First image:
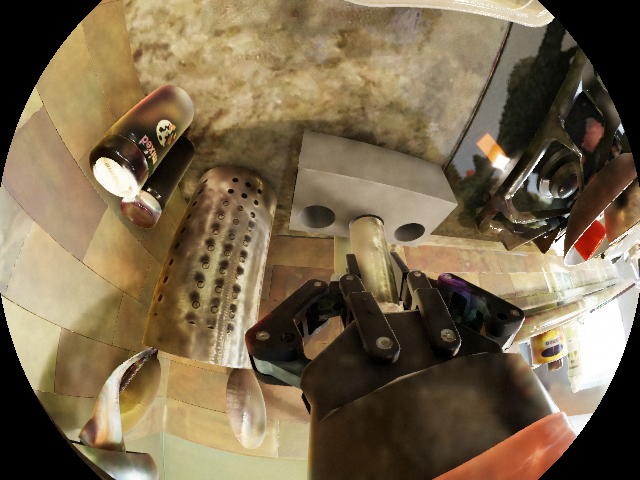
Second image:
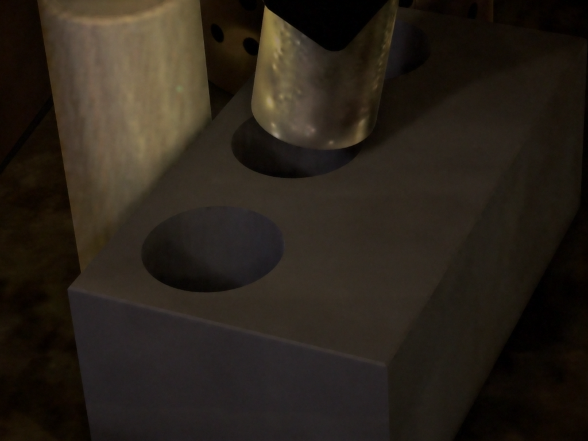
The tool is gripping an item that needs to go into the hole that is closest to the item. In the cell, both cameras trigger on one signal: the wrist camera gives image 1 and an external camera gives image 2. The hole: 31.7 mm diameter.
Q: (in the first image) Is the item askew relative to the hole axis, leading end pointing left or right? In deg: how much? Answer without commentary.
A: Left, 2.6 deg
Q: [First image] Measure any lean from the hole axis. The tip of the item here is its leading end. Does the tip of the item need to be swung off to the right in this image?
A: Yes.
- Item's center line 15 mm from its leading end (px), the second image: (322, 60)
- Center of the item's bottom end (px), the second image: (313, 113)
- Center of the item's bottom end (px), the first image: (366, 229)
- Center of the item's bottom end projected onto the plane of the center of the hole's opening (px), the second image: (314, 138)
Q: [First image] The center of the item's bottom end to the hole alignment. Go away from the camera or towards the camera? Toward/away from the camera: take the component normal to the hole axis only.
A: Away
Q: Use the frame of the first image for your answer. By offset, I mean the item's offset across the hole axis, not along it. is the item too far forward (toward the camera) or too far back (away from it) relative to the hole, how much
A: too far forward, 4 mm
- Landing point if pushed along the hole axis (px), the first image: (366, 222)
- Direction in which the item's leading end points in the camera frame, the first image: [0.03, -0.72, 0.69]
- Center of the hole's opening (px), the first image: (366, 225)
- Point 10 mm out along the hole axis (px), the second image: (295, 104)
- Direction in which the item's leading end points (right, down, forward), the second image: [-0.13, 0.78, 0.61]
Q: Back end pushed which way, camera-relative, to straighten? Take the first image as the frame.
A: Away from the camera.
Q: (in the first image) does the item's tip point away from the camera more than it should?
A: yes
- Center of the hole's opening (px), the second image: (297, 140)
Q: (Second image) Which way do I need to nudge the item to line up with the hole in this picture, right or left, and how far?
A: Left, 4 mm
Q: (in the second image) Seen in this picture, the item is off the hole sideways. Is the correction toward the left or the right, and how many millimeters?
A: Toward the left, 4 mm
